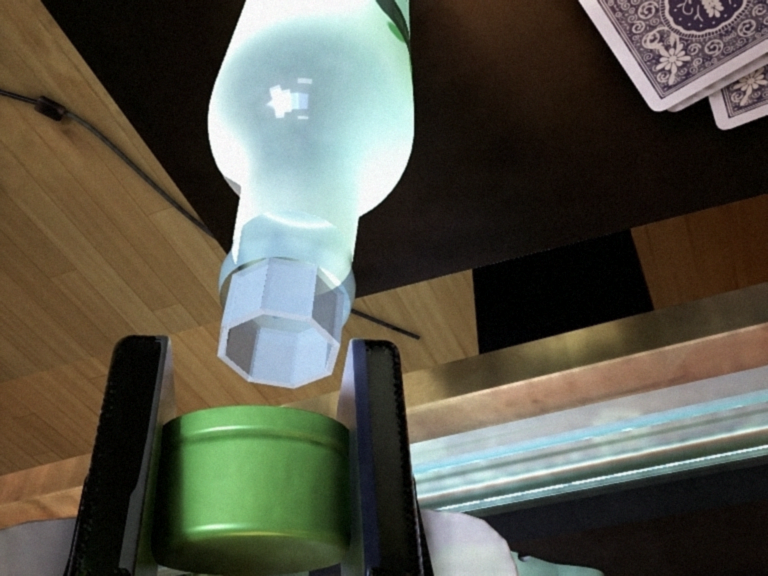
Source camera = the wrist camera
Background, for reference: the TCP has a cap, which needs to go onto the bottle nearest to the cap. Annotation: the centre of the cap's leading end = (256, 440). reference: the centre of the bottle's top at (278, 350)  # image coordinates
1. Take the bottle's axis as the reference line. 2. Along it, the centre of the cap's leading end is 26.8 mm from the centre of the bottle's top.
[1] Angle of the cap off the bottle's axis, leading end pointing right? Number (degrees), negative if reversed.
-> -6.4
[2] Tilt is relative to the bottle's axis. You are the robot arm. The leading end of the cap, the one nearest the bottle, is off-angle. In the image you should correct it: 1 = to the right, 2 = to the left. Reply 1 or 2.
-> 1
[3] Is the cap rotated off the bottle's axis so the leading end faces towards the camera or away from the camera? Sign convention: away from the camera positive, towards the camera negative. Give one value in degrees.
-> -12.9
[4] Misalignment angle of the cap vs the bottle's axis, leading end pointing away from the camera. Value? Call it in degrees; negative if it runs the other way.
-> -12.9
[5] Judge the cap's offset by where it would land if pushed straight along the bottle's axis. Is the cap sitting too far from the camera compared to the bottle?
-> No
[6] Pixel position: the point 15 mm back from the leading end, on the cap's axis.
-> (251, 550)
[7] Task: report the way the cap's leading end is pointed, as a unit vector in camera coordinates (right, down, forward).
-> [-0.04, -0.86, 0.50]
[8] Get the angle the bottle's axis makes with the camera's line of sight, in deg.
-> 51.3°
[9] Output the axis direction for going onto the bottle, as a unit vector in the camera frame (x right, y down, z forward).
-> [0.02, -0.72, 0.69]
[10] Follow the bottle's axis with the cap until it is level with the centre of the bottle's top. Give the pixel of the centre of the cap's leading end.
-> (278, 302)
